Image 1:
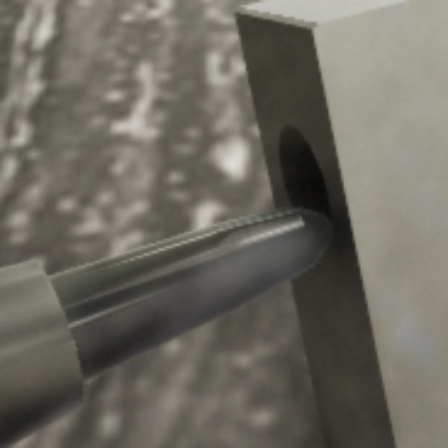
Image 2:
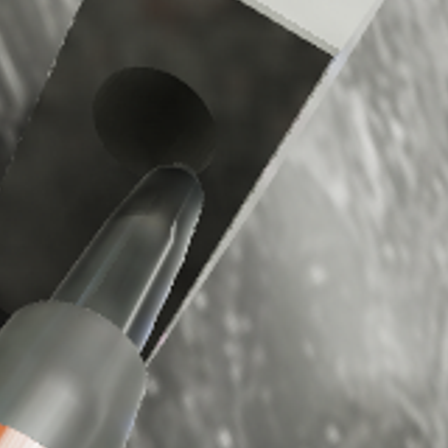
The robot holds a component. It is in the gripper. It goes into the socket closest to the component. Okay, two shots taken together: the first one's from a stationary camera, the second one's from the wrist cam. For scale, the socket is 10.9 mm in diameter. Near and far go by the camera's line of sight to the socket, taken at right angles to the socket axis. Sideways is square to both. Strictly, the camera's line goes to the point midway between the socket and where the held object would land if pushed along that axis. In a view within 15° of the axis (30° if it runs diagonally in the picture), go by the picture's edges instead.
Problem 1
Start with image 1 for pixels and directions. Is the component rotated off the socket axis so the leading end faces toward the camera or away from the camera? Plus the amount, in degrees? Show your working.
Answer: If it were straight, the component would be seen about 72° from end-on
It's seen about 69° from end-on
Its tail end leans 72 - 69 = 3° toward the camera, so its leading end points away from the camera
So: away, 3°
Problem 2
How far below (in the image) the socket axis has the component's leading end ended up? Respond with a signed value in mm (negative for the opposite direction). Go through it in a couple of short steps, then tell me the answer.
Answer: Leading end at (327, 225), socket at (304, 186)
Gap along the axis ≈ 0.1 mm
Pushed straight in, it lands at (328, 225)
Its miss has a component of 44.5 px down in the image
Scale that way ≈ 12.09 px/mm
Offset = 44.5 / 12.09 = 3.7 mm
So: 3.7
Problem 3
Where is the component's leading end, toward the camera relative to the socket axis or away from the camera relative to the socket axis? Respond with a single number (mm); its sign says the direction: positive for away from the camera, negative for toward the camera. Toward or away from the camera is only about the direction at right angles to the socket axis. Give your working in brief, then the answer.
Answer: Image 1: leading end at (327, 225), socket at (304, 186)
Image 2: leading end at (184, 173), socket at (153, 125)
Let g be the gap along the axis, d the offset away from image 1's camera, and s the offset downward in image 1
s ≈ 3.7 mm
In image 1 it looks -0.9 mm out along the axis: 0.95 g + 0.3 d - 0.01 s = -0.9
In image 2 it looks 4.4 mm across the axis (right is positive): -0.89 d + 0.45 s = 4.4
Solving: g = 0.1 mm, d = -3.1 mm
So: -3.1
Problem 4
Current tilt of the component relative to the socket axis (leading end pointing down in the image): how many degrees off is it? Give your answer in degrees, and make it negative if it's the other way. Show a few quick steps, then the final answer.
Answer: Leading end at (327, 225)
20 mm back along its center line: (96, 317)
If it were straight, that would be at (90, 305)
The difference has a component of 13.3 px down in the image
At about 13.43 px/mm, that's 13.3 / 13.43 = 1.0 mm
Its tail end leans asin(1.0 / 20) = 3° that way, so its leading end points up in the image
So: -3
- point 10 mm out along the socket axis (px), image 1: (193, 222)
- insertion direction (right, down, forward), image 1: [0.90, -0.23, 0.38]
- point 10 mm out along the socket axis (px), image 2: (100, 193)
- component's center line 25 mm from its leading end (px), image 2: (65, 376)
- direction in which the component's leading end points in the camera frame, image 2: [0.44, -0.66, 0.61]
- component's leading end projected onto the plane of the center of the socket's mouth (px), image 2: (184, 173)
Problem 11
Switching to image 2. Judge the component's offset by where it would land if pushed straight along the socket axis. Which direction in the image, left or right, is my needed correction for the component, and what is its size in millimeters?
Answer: Left, 4.3 mm
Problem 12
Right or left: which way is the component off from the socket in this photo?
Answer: It's off to the right.
